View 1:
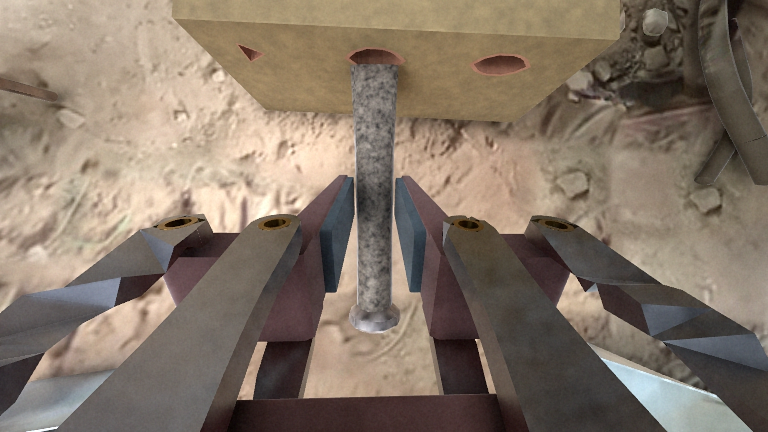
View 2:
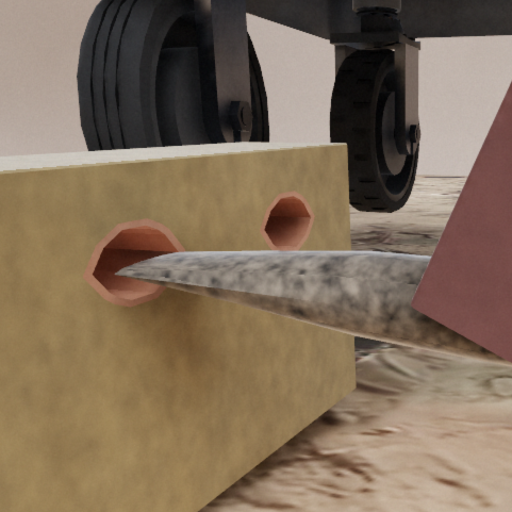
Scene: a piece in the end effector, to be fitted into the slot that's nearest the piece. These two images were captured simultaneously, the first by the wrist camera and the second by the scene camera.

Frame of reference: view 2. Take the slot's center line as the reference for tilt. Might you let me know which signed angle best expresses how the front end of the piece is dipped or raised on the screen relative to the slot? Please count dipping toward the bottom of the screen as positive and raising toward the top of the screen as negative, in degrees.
-4.3°
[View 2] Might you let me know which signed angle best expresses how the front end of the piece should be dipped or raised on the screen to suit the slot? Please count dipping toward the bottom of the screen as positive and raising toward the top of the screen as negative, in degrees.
+4.3°
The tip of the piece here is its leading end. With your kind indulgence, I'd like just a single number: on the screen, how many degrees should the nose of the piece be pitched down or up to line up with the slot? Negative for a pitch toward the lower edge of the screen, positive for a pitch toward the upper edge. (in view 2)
-4.3°
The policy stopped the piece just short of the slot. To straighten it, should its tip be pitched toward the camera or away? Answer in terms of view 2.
Its tip should be pitched away from the camera.
